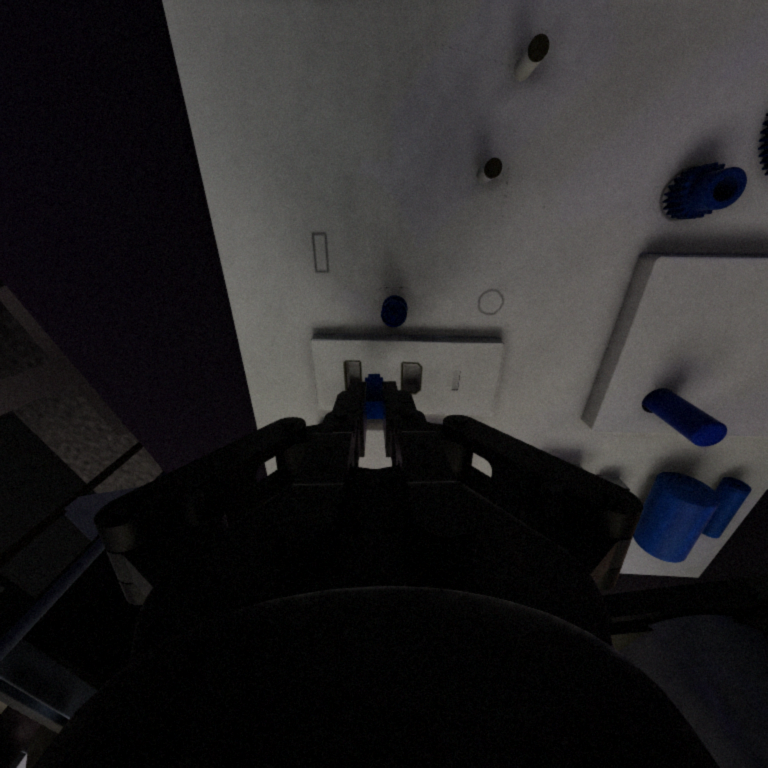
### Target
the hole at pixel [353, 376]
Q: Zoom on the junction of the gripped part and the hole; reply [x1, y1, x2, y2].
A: [330, 320, 430, 420]
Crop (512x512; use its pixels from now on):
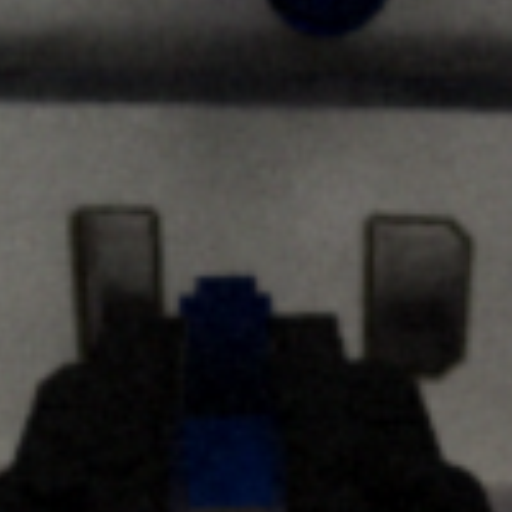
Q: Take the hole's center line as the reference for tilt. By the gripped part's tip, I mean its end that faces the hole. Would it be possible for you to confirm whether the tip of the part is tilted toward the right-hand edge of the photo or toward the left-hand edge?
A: It is tilted toward the left-hand edge.
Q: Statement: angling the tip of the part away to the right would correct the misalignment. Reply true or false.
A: true
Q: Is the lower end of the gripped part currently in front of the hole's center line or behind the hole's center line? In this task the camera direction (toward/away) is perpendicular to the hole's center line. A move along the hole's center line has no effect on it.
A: in front
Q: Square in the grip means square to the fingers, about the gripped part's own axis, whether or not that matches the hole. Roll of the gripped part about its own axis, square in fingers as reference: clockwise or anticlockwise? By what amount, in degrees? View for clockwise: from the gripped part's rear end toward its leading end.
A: anticlockwise, 3°
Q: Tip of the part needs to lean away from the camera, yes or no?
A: No
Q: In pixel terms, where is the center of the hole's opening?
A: (119, 289)
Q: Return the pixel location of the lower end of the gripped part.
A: (231, 350)
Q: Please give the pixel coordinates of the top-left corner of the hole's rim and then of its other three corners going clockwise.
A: (80, 214), (150, 215), (156, 362), (89, 361)
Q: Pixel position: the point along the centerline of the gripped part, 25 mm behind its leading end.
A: (235, 457)
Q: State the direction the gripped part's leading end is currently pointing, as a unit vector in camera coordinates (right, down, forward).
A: [-0.04, -0.39, 0.92]
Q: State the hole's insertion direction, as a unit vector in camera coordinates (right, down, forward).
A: [0.05, -0.45, 0.89]
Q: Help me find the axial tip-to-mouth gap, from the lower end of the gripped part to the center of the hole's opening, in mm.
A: 23.8 mm
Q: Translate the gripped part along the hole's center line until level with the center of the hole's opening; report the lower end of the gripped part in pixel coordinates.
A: (246, 260)
